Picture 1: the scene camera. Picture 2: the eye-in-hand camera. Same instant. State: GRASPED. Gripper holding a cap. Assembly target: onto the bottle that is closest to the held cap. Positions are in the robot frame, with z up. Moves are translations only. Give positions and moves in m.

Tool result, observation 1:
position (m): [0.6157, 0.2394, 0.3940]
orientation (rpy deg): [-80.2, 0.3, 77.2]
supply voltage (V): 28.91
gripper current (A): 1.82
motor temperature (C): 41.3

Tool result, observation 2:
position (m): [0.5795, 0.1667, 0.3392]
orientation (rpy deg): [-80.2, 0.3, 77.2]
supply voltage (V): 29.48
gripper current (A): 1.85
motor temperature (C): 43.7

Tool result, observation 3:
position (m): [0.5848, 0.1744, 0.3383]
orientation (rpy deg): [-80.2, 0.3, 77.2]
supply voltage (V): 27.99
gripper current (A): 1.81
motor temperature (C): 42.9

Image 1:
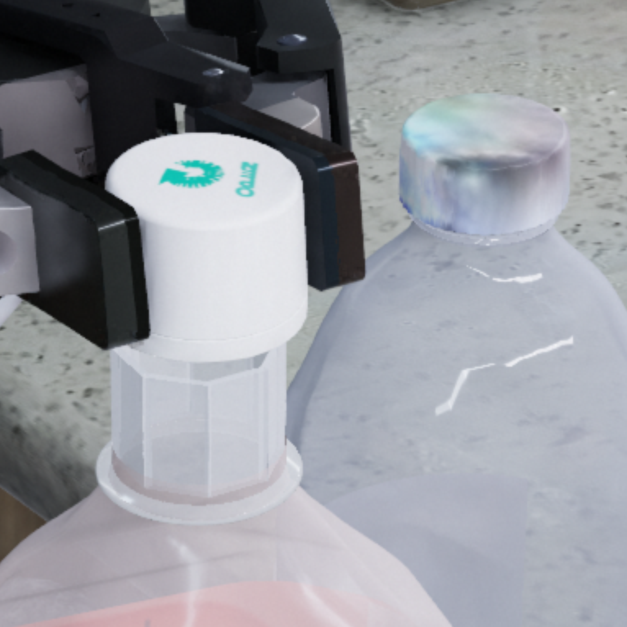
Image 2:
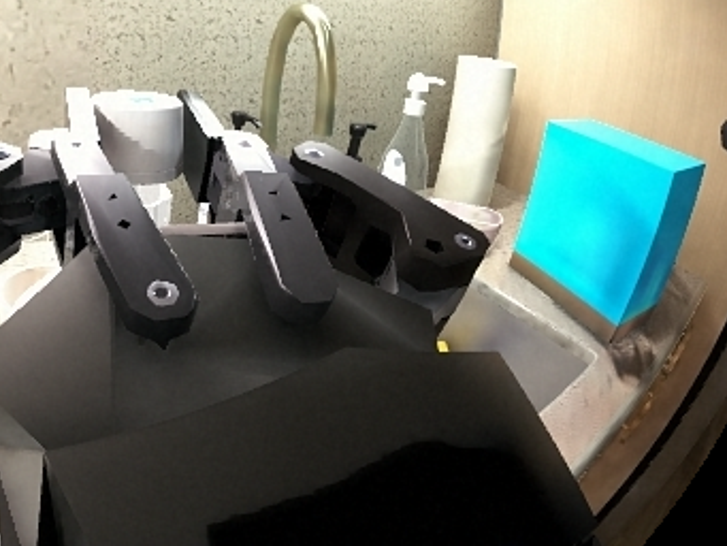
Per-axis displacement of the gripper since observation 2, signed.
[0.0053, 0.0077, -0.0009]
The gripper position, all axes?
[0.5848, 0.1744, 0.3383]
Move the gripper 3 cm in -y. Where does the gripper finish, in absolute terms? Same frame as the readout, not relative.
[0.5848, 0.1444, 0.3383]
